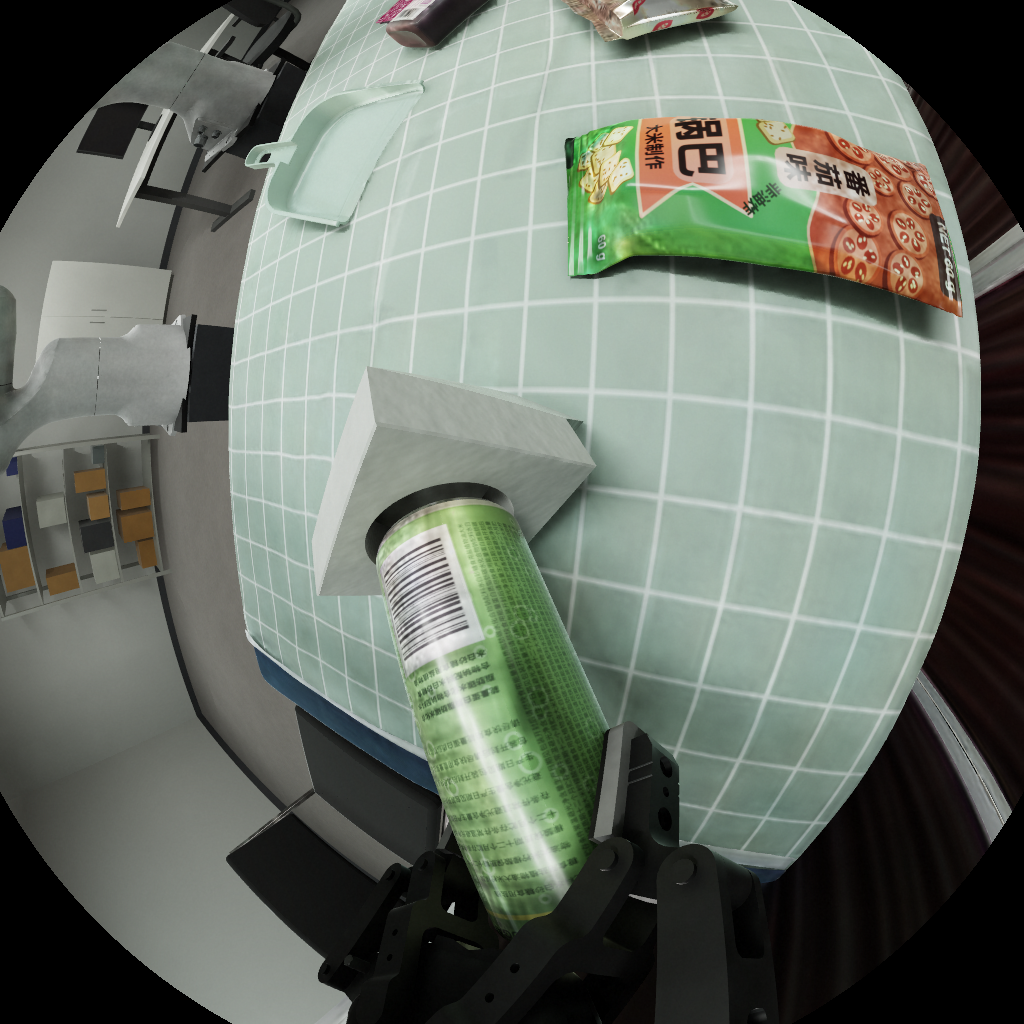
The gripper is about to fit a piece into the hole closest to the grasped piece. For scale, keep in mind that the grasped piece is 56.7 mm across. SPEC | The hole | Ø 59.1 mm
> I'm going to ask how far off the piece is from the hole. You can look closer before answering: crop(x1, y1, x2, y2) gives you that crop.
crop(180, 410, 760, 990)
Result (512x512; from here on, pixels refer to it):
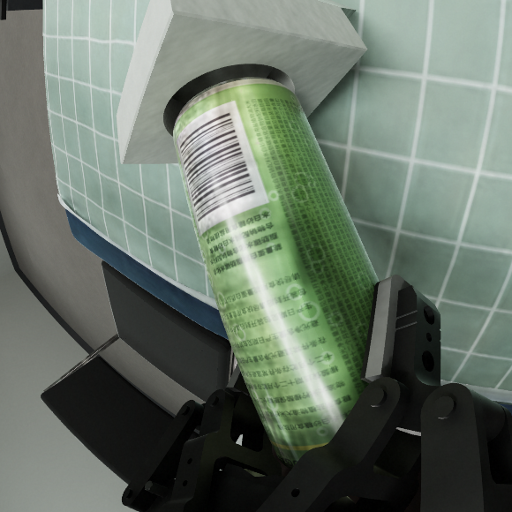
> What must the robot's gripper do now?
Move the piece 1.0 mm to the left and 2.7 mm toward the viewer. Then push it straight in.
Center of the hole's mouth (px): (230, 110)
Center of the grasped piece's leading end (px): (234, 114)
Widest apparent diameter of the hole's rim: 135 px
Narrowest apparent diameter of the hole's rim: 76 px
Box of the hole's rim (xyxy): [163, 64, 294, 146]
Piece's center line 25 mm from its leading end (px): (250, 164)
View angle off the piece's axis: 58°
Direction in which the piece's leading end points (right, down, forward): [-0.34, -0.78, 0.53]
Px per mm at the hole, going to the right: 2.3
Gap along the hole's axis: 0.8 mm
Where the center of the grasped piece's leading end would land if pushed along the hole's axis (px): (233, 113)
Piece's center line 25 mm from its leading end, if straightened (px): (250, 164)
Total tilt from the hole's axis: 1°
